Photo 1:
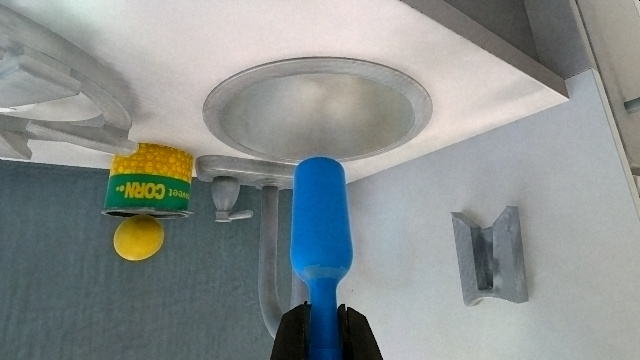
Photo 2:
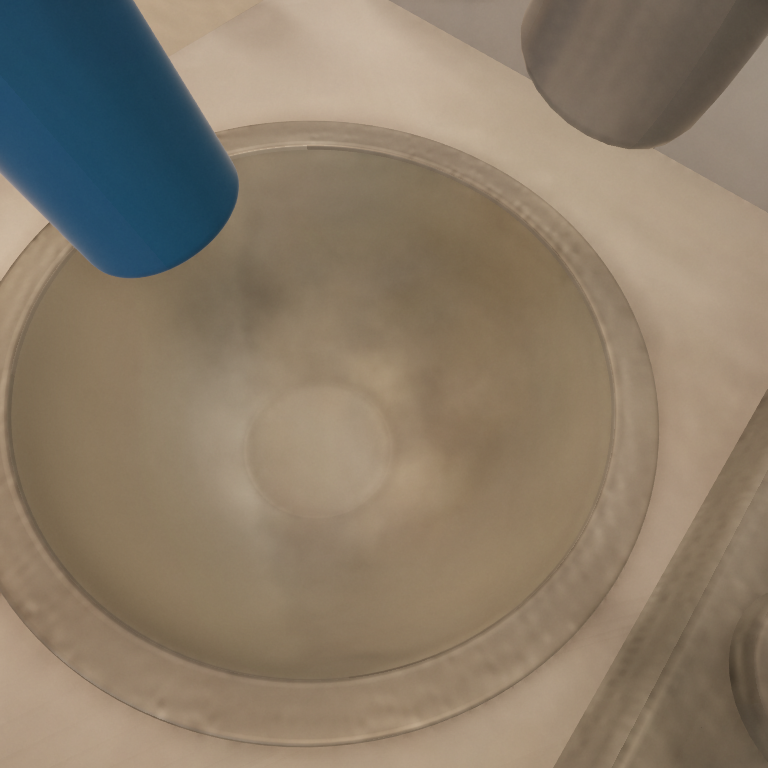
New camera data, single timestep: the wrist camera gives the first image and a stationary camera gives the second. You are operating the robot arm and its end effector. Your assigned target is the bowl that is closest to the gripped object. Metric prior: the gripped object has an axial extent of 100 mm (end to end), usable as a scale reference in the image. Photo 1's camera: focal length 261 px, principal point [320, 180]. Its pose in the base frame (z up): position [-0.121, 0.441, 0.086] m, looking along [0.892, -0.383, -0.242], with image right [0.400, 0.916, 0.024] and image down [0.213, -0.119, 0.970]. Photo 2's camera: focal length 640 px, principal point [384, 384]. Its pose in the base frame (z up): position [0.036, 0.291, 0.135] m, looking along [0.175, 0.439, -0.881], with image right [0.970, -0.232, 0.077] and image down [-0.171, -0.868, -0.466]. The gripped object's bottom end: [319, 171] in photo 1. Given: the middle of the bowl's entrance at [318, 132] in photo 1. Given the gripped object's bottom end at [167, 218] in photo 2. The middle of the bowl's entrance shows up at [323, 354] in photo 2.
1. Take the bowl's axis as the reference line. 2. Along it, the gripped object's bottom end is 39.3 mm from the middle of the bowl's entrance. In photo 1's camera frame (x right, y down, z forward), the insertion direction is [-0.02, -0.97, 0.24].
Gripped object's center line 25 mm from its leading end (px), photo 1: [320, 205]
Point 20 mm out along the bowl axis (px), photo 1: [318, 157]
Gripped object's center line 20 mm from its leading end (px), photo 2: [97, 129]
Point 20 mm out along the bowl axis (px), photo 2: [323, 307]
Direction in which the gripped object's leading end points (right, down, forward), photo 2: [0.29, 0.51, 0.81]
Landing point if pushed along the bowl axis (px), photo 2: [203, 331]
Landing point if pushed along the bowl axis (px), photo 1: [317, 114]

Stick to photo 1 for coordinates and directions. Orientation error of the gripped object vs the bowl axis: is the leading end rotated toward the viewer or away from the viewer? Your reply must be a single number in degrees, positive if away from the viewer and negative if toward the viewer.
22

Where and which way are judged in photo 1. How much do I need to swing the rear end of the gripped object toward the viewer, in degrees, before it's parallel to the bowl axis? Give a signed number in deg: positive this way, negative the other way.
-22

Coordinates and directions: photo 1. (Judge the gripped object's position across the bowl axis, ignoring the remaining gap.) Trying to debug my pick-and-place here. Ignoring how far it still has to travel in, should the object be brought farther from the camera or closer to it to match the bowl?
Farther

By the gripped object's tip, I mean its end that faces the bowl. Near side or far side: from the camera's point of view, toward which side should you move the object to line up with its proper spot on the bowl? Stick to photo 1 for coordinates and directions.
Far side

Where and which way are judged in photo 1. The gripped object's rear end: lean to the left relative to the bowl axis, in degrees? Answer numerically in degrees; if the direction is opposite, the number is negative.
0

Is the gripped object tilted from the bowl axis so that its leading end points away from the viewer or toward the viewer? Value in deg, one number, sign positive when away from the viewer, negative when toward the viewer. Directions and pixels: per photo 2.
-9
